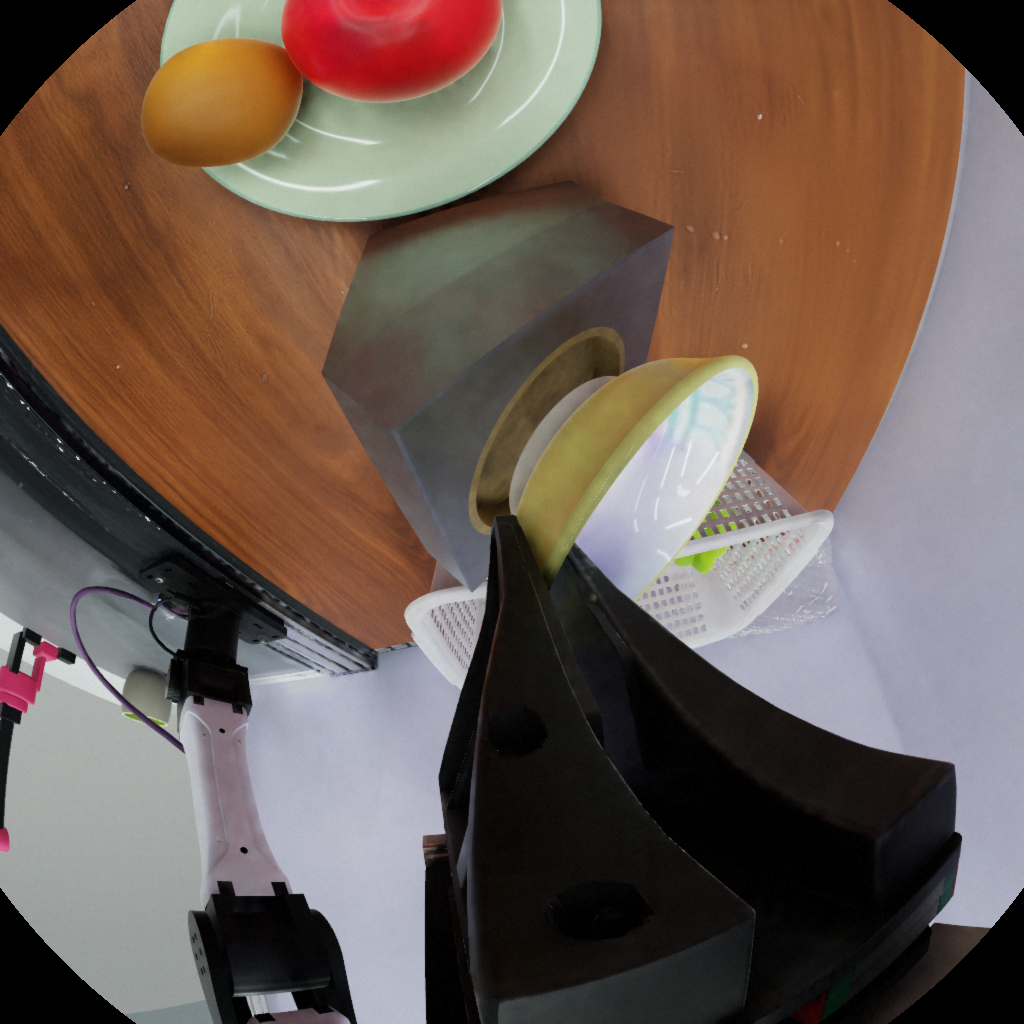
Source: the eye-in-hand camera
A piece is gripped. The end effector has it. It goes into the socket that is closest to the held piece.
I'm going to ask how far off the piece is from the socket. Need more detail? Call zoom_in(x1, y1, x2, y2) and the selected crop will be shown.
zoom_in(310, 200, 720, 610)
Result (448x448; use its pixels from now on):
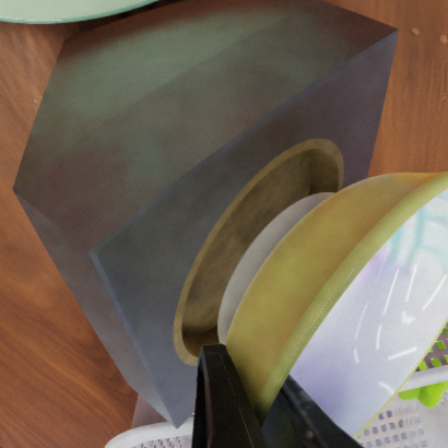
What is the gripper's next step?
Tilt the piece's tail end 11 deg to the far side, pivoting on its leading end. Move the piece 1.7 mm toward the top of the picture and 3.7 mm to the far side. Then slide it straight in.
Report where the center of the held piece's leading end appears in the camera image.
(292, 281)
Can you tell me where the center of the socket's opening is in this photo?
(268, 259)
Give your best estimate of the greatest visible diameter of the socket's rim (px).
245 px
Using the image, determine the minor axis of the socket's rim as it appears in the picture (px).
93 px
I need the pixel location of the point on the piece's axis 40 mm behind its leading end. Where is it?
(382, 348)
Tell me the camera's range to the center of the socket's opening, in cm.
17.4 cm
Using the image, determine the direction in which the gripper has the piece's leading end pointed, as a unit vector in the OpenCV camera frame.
[-0.64, -0.57, 0.51]
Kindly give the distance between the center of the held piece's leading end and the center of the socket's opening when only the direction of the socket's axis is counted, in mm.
13.1 mm
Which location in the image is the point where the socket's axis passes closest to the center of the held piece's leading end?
(297, 278)
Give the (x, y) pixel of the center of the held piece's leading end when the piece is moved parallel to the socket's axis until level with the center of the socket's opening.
(263, 261)
